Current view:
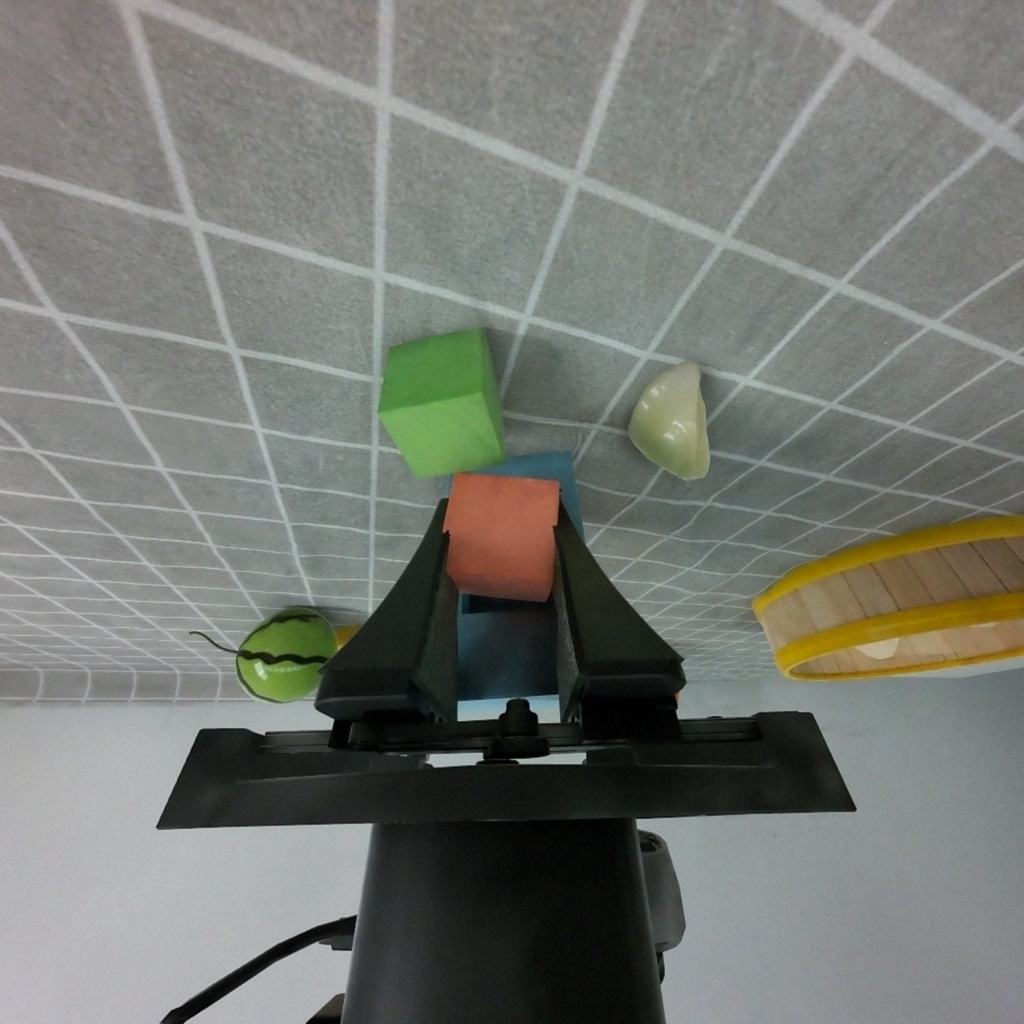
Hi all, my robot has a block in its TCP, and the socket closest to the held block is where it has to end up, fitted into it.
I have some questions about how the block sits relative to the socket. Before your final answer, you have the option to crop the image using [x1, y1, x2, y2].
[410, 480, 620, 690]
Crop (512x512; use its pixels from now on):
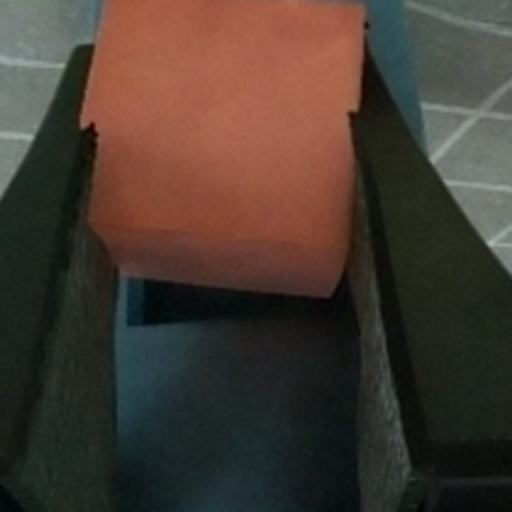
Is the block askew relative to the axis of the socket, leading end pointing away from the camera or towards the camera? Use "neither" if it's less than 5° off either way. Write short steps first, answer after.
Leading end at (231, 183)
30 mm back along its center line: (221, 117)
If it were straight, that would be at (192, 83)
The difference has a component of 39.3 px towards the camera
At about 6.23 px/mm, that's 39.3 / 6.23 = 6.3 mm
Its rear end leans asin(6.3 / 30) = 12° that way, so its leading end points away from the camera
So: Away
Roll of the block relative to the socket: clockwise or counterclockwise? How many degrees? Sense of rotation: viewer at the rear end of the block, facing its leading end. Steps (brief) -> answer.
Across its leading end, its midline runs from (124, 172) to (340, 193)
Matched to the socket, that would run from (122, 189) to (339, 176)
So it's rolled about 9° clockwise
So: 9° clockwise
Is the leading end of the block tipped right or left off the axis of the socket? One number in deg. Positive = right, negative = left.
-4
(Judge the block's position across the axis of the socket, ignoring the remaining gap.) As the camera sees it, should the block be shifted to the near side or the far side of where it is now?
the near side
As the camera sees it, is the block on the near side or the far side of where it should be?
the far side
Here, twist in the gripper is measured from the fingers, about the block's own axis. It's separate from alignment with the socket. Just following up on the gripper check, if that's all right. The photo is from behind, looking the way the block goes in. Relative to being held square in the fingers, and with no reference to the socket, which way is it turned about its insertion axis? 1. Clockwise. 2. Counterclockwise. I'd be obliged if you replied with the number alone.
1
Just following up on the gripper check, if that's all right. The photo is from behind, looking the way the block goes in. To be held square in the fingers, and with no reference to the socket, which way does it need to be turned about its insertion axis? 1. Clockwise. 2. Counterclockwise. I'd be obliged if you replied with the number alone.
2
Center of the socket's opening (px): (238, 213)
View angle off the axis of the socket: 27°
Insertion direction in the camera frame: [0.16, 0.54, 0.83]
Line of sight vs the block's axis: 17°
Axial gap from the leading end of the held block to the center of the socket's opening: 6.0 mm
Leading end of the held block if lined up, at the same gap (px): (232, 197)
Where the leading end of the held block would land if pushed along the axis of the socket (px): (237, 199)
